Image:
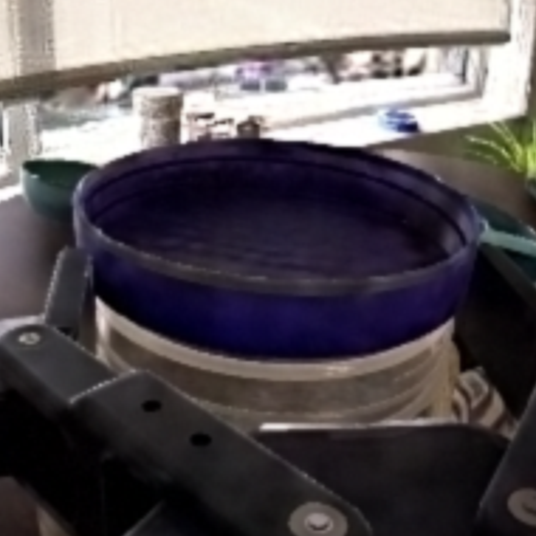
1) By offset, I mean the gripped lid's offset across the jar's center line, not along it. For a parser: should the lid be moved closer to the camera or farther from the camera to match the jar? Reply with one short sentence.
It should be moved farther from the camera.
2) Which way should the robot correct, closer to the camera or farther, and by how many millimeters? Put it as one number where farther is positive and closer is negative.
+5.3 mm
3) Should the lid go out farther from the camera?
Yes
